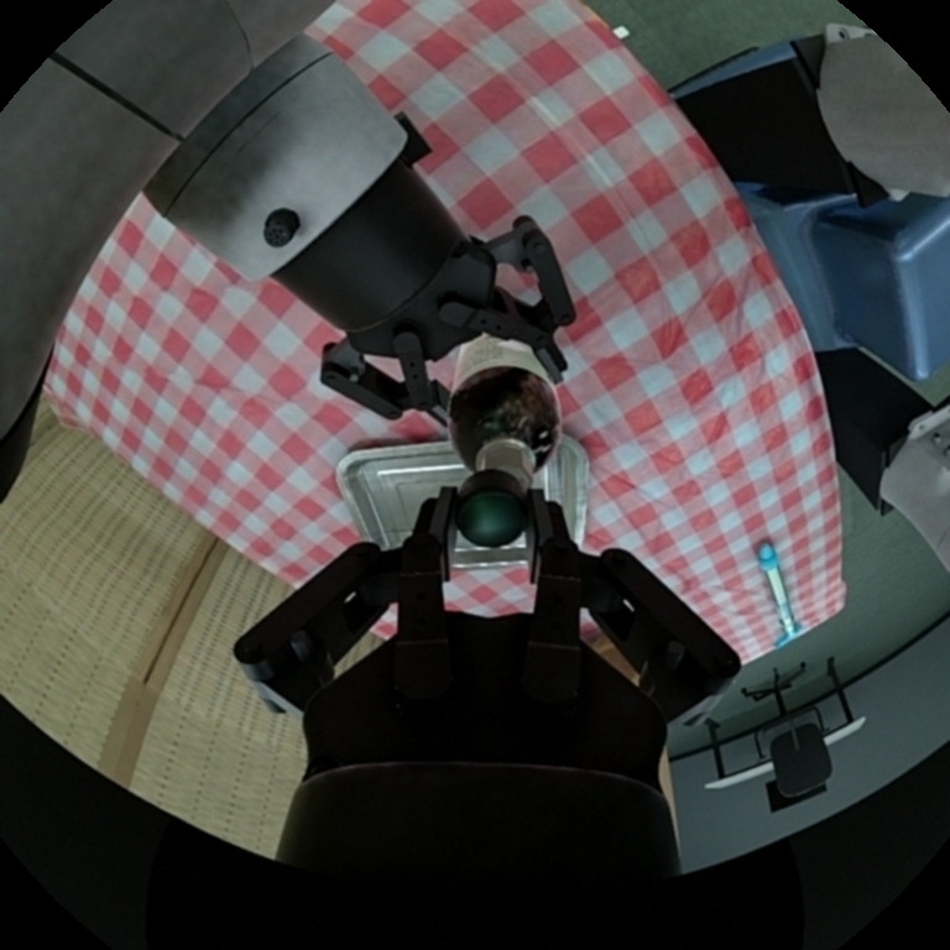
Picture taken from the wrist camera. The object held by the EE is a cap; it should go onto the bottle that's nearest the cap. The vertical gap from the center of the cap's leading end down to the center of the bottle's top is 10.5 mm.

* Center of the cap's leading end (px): (492, 499)
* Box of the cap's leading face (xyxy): [458, 468, 526, 527]
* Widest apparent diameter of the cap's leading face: 68 px
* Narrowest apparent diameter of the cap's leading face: 59 px
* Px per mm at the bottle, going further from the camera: 1.7
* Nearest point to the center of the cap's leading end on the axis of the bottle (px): (506, 499)
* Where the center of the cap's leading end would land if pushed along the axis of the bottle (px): (492, 483)
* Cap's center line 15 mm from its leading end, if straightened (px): (491, 523)

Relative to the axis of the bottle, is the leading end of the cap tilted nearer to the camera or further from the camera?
Further

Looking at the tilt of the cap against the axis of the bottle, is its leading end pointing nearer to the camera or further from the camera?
Further
